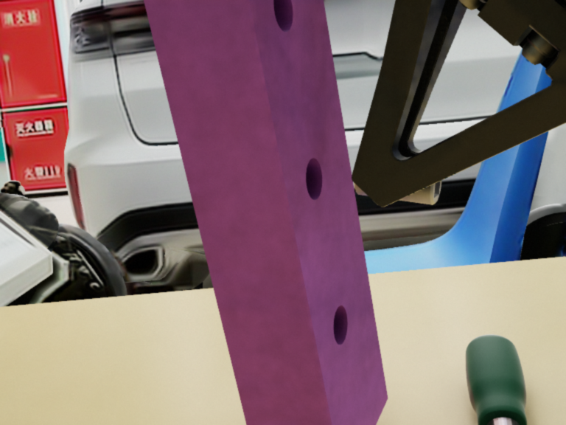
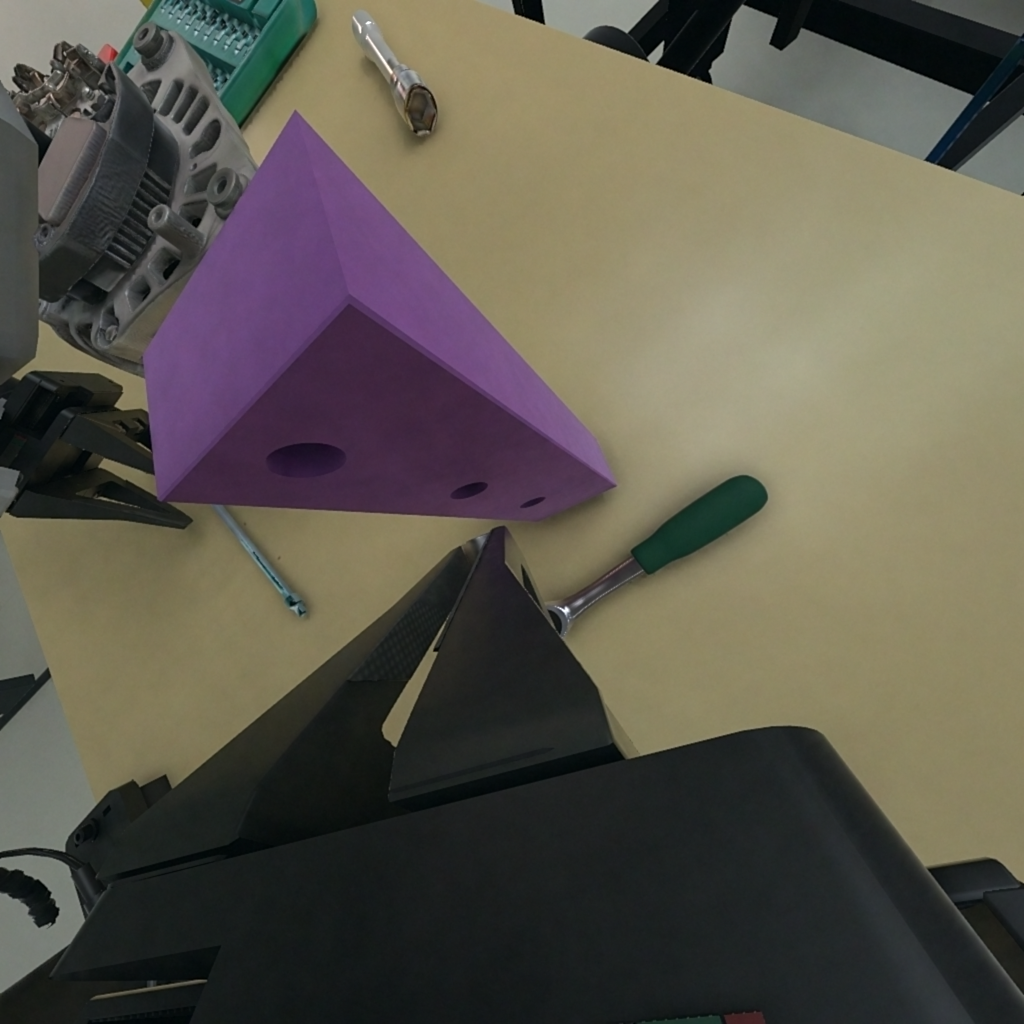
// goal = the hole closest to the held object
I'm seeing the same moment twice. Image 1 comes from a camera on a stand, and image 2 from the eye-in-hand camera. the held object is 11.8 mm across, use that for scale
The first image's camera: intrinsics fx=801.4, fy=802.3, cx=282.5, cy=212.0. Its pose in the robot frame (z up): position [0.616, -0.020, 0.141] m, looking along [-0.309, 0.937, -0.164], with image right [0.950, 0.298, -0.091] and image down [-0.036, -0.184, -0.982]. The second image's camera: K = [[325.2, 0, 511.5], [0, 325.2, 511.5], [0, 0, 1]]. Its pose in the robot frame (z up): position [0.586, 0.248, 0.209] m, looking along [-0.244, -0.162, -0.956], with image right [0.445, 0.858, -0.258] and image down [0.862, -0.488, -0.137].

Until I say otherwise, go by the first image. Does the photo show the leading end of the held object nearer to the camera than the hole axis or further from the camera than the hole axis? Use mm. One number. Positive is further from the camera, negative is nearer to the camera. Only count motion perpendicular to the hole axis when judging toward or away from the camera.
-2
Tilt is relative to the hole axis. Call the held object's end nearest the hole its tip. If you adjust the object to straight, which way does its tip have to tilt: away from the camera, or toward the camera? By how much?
Away from the camera, 2 degrees
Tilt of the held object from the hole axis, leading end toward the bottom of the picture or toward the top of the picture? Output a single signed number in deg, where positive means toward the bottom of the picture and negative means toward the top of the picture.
-9
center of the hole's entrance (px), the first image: (314, 179)
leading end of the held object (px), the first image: (359, 175)
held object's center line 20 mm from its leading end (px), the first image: (424, 183)
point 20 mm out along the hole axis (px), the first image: (374, 177)
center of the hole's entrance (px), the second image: (469, 491)
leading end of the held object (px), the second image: (477, 537)
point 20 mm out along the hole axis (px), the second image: (488, 547)
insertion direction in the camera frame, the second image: [-0.34, -0.92, 0.22]
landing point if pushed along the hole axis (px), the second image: (462, 492)
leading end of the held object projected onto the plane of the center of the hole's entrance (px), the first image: (311, 176)
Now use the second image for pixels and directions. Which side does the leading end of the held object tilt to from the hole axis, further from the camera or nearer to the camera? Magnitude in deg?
nearer, 8 deg
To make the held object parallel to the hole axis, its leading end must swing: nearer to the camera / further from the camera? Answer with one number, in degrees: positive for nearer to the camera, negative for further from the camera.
-8
